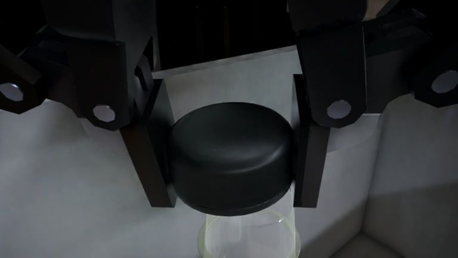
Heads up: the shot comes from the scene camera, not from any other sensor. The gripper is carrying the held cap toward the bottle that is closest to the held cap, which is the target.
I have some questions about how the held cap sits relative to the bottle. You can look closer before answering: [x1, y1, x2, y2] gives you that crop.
[120, 48, 330, 258]
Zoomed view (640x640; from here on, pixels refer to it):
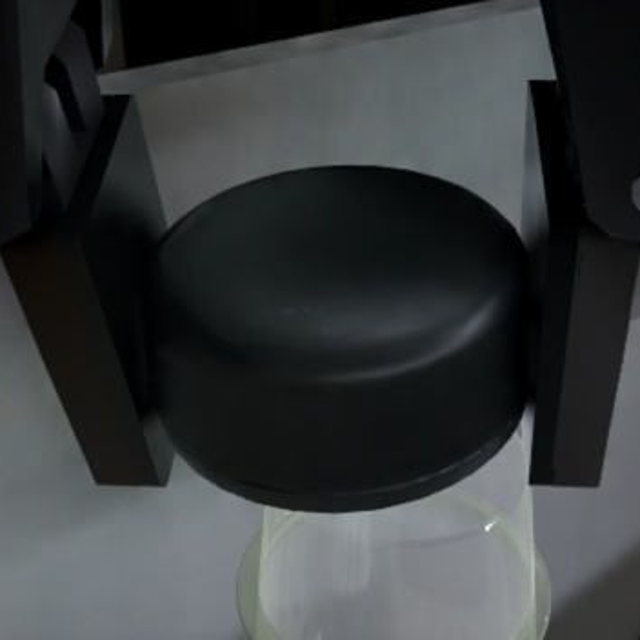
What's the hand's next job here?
Swing the held cap's upper end 3° right and 7° farther from the camera, pivoting on its lower end. Shift the held cap 0.0064 m right and 0.0051 m farther from the camera. Then slide it straight on.
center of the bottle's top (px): (398, 452)
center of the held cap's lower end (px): (341, 374)
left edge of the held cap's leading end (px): (158, 379)
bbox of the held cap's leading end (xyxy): [156, 271, 529, 517]
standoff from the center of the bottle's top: 0.0141 m
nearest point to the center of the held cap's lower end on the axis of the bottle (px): (400, 350)
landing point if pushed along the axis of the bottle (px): (342, 479)
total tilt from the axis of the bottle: 8°
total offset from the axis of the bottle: 0.0082 m
